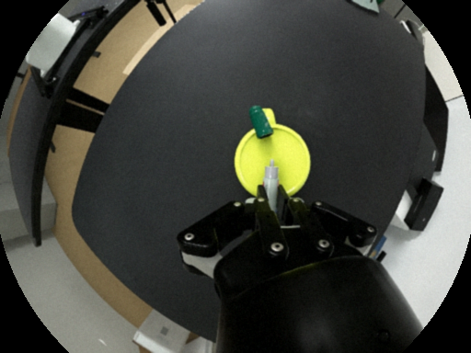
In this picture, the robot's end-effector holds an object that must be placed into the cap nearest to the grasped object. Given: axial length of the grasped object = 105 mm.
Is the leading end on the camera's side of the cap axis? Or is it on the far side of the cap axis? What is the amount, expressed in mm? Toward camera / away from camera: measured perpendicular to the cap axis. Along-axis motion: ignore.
Can't tell exactly from this view: somewhere between 8.0 mm to the camera's side and 17.0 mm to the far side. I'd look again from closer, or from another side.

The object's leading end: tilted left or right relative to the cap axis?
Right

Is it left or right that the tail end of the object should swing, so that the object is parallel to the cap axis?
Right
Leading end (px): (272, 159)
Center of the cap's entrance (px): (265, 136)
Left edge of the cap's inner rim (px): (259, 138)
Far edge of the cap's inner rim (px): (266, 137)
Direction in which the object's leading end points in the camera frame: [0.03, -0.99, -0.13]
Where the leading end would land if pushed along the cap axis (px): (263, 136)
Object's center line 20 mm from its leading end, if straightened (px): (279, 178)
